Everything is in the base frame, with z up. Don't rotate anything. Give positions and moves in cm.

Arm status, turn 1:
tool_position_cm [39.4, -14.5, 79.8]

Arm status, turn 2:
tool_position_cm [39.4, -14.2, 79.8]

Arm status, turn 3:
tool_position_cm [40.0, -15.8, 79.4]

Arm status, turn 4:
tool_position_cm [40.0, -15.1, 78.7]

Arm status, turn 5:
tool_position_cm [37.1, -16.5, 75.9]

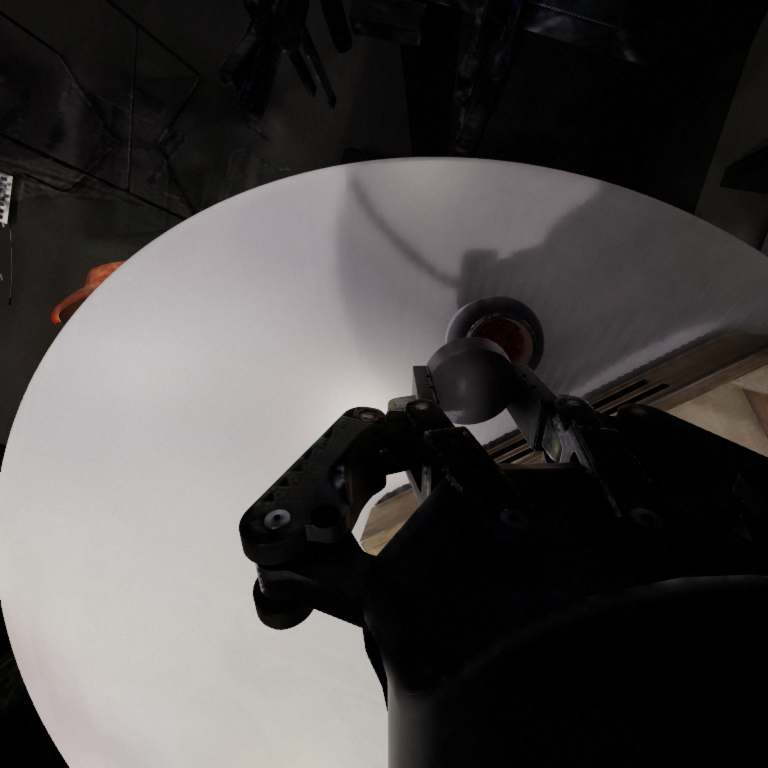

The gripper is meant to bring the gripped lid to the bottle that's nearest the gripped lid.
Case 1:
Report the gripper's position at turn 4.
[40.0, -15.1, 78.7]
